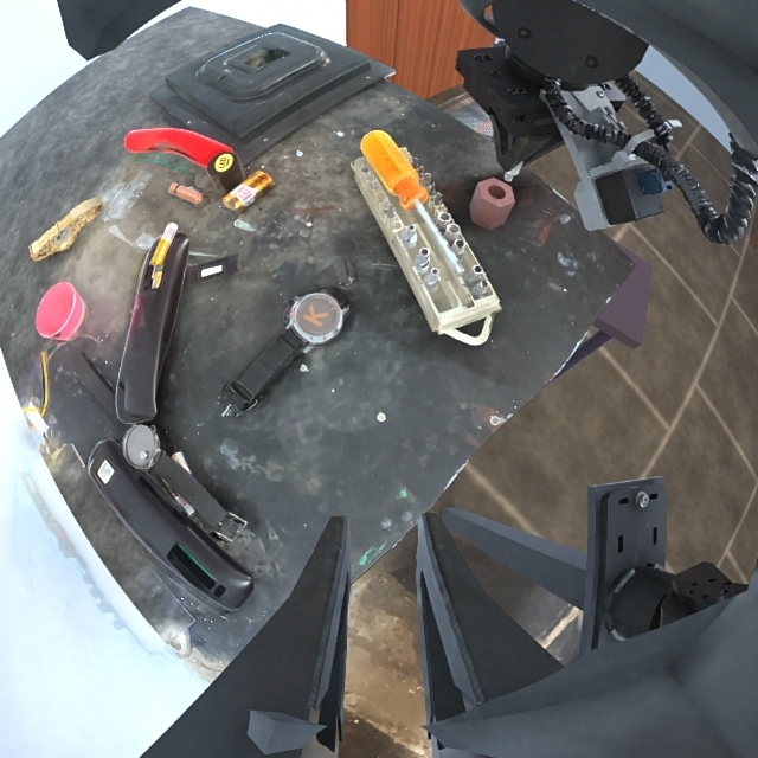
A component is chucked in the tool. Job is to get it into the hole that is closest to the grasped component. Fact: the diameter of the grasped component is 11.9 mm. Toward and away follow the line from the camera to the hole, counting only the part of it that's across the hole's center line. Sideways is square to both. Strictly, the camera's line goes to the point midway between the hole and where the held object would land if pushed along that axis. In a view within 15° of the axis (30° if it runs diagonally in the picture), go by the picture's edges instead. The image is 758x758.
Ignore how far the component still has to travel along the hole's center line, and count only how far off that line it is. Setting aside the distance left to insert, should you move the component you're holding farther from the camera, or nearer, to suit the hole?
Farther
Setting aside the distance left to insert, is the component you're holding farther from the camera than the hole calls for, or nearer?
Nearer
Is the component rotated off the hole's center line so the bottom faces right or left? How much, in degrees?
0°
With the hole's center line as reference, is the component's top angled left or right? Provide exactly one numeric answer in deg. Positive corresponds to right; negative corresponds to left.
0
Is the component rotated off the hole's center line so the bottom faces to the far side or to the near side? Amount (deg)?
Can't tell exactly from this view: somewhere between 21° to the near side and 11° to the far side. A closer look or another angle would help.
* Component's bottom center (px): (507, 178)
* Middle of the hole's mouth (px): (496, 191)
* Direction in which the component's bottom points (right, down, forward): [-0.02, 0.22, 0.98]
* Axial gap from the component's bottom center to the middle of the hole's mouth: 0.025 m
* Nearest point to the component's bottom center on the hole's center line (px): (504, 173)
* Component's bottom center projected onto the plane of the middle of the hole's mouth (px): (499, 196)
